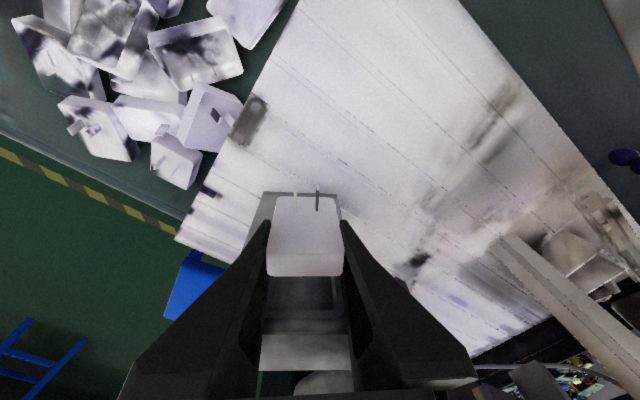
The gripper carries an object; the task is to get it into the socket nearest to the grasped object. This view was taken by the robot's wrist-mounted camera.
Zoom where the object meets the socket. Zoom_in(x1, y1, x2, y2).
zoom_in(220, 170, 400, 350)
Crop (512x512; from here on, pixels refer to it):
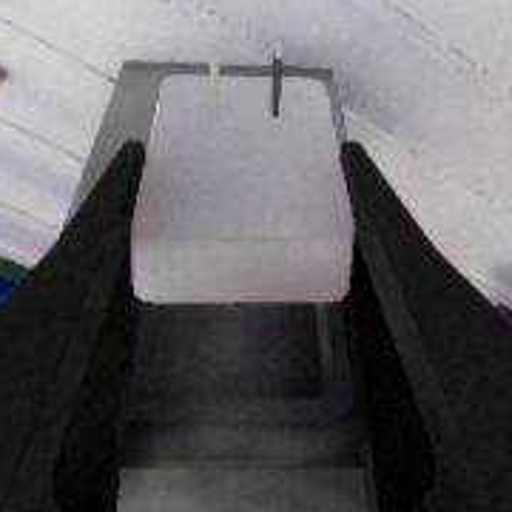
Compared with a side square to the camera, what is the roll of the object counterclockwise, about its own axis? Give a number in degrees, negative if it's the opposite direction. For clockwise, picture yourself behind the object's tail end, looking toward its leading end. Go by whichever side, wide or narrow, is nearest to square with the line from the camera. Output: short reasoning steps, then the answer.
Across its leading end, its midline runs from (149, 199) to (333, 201)
Square to the camera, that would run from (149, 198) to (333, 202)
So it's rolled about 1° counterclockwise
=> 1
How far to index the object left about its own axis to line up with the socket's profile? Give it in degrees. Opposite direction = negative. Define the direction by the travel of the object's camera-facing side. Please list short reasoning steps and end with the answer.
Across its leading end, its midline runs from (149, 199) to (333, 201)
Matched to the socket, that would run from (149, 198) to (333, 202)
So it's rolled about 1° right
=> 1
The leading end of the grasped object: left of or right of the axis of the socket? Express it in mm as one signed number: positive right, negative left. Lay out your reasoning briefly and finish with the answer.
Leading end at (242, 200), socket at (227, 276)
Gap along the axis ≈ 19.6 mm
Pushed straight in, it lands at (239, 269)
Its miss has a component of 11.4 px right
Scale that way ≈ 4.58 px/mm
Offset = 11.4 / 4.58 = 2.5 mm
=> 2.5
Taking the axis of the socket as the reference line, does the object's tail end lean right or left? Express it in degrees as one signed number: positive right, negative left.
-1
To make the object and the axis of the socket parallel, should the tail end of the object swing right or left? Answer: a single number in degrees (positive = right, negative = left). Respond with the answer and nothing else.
1
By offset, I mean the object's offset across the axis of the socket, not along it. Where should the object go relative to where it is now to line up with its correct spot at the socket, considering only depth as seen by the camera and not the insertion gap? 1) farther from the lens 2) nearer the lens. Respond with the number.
2
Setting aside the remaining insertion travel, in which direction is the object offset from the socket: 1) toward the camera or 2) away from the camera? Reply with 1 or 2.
2
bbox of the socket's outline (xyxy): [104, 188, 336, 398]
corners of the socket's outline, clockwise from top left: (149, 188), (312, 193), (336, 398), (104, 396)
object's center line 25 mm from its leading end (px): (246, 96)
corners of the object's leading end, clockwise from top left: (163, 125), (320, 127), (352, 304), (129, 305)
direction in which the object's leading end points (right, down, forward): [-0.06, 0.86, 0.51]
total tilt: 1°
